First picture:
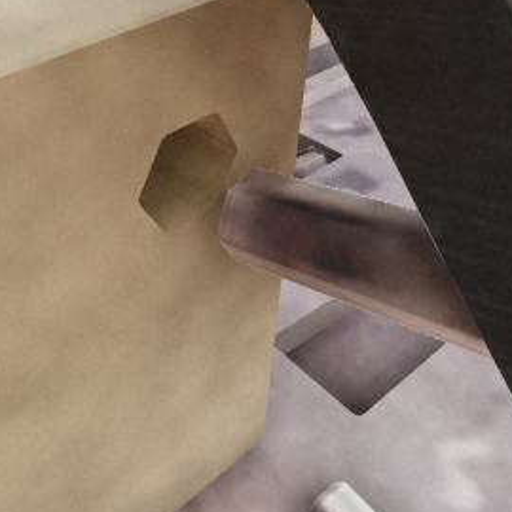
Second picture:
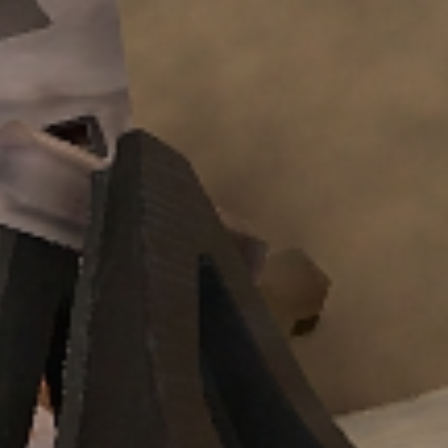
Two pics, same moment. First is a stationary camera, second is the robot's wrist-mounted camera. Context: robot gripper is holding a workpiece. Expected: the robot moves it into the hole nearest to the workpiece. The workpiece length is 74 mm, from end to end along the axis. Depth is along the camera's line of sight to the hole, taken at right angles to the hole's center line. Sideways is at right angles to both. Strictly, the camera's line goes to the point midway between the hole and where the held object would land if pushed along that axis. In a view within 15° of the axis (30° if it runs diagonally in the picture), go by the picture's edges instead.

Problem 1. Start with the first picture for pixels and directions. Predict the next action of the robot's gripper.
Swing the workpiece's back end 15° toward the bottom of the picture and 4° to the near side, pivoting on its leading end. Move the workpiece 7.3 mm to the near side. Then slide it straight in.
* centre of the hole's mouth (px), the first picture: (190, 174)
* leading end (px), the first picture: (238, 211)
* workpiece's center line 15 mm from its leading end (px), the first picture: (369, 254)
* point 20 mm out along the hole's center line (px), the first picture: (342, 275)
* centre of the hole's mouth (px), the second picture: (280, 295)
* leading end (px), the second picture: (238, 259)
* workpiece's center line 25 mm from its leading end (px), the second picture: (145, 225)
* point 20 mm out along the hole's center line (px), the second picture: (243, 245)
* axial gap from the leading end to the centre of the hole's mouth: 3.5 mm
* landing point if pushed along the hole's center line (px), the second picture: (244, 268)
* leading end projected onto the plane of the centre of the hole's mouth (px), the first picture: (217, 197)
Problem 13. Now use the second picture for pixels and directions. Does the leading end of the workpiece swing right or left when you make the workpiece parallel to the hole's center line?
left
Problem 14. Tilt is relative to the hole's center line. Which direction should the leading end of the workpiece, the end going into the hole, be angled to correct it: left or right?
left
